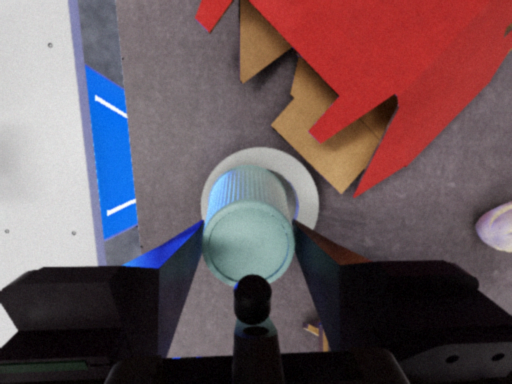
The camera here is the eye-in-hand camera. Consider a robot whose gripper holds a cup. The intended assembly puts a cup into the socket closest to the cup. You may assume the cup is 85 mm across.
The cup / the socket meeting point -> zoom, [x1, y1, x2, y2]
[150, 130, 340, 320]
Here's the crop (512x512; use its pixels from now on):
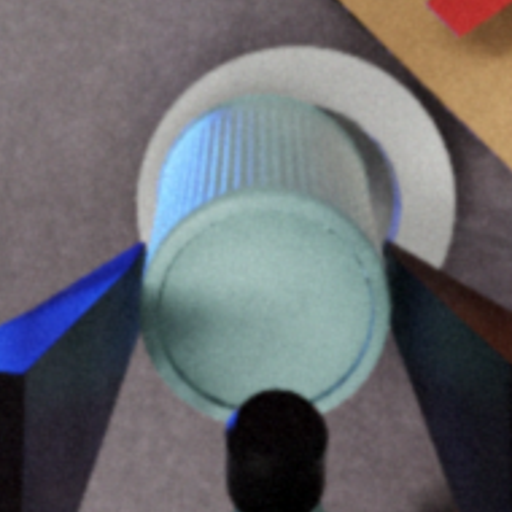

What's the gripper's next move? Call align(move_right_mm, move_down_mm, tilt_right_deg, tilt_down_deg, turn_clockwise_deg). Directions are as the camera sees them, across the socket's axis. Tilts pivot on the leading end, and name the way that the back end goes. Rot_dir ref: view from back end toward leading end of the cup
align(14.0, 4.9, 0, -4, 0)

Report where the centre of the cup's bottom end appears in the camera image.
(264,199)

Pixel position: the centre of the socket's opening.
(297,208)

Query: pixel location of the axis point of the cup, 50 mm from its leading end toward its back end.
(264,236)

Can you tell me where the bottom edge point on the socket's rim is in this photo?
(297,309)

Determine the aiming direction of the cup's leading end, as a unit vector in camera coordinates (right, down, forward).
[-0.04, -0.18, 0.98]

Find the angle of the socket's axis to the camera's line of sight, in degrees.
11 degrees

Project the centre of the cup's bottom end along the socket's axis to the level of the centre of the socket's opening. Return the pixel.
(264,197)
